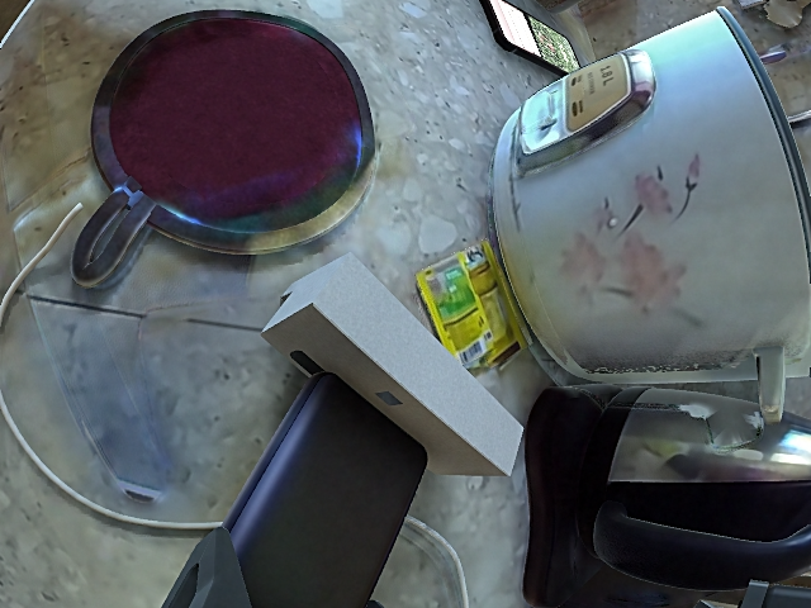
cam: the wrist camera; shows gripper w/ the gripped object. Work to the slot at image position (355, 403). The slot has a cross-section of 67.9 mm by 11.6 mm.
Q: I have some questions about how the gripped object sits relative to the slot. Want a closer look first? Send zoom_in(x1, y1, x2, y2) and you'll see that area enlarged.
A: zoom_in(200, 248, 560, 608)
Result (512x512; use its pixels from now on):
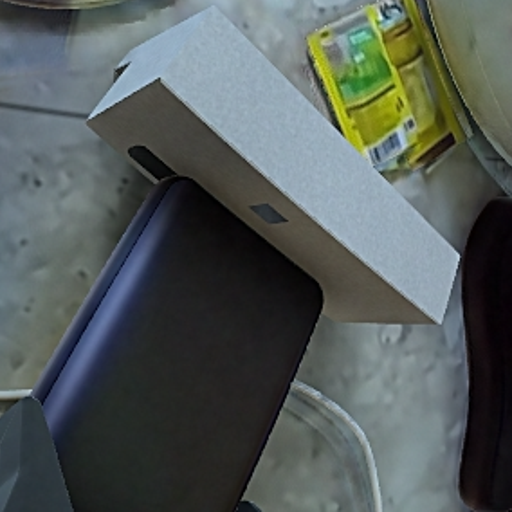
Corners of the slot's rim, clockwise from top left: (123, 150), (141, 143), (309, 280), (284, 280)
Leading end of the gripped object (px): (253, 233)
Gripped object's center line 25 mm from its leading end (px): (216, 310)
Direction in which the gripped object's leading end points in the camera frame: [0.36, -0.69, 0.63]
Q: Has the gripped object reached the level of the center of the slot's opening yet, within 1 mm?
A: Yes
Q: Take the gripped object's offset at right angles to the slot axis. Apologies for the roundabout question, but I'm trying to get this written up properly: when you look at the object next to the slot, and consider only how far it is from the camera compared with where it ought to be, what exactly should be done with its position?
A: Move it farther from the camera
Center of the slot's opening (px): (220, 220)
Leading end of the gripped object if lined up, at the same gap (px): (220, 221)
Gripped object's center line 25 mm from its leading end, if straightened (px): (215, 309)
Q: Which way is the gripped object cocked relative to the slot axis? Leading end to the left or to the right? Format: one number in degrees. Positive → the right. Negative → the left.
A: -0.5
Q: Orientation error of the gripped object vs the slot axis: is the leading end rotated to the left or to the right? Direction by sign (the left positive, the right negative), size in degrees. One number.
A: 0.5
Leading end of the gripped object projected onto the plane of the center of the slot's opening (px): (253, 233)
